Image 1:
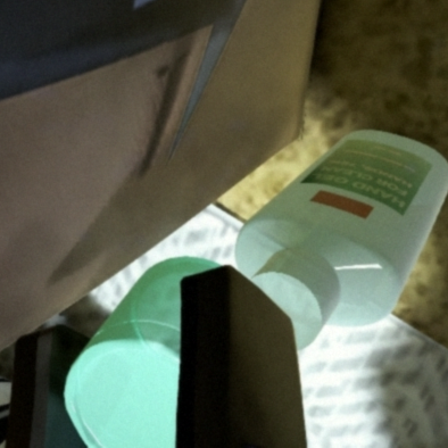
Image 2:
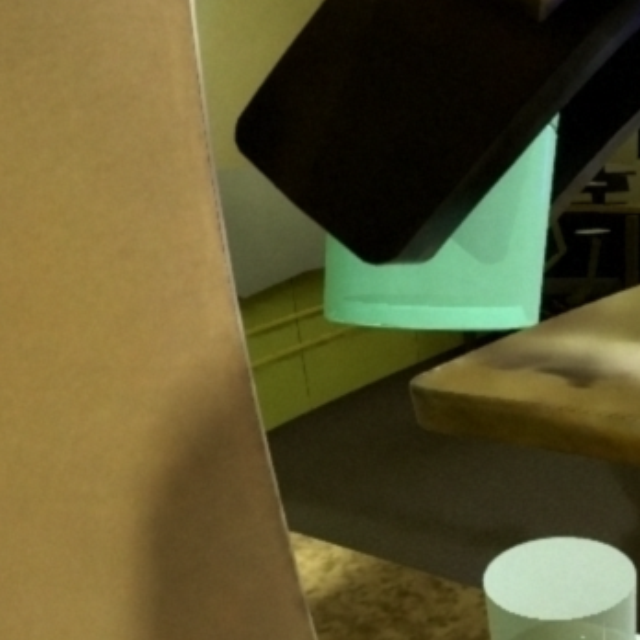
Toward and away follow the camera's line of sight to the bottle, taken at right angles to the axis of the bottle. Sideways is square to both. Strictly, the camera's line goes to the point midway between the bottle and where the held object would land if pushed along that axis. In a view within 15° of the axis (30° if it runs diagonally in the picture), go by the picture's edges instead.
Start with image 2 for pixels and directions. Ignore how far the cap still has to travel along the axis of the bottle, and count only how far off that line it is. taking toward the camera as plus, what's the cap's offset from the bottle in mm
-6 mm

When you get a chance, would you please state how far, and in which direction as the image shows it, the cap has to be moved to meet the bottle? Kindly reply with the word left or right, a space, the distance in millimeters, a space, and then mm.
right 12 mm

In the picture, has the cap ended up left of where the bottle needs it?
Yes

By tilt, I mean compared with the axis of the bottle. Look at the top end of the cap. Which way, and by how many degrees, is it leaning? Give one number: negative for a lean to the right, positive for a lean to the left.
-8°

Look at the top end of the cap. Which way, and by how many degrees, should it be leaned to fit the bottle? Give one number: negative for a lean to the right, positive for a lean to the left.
+8°

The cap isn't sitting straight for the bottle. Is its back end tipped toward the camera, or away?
Away

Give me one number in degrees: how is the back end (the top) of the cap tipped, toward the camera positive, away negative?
-6°
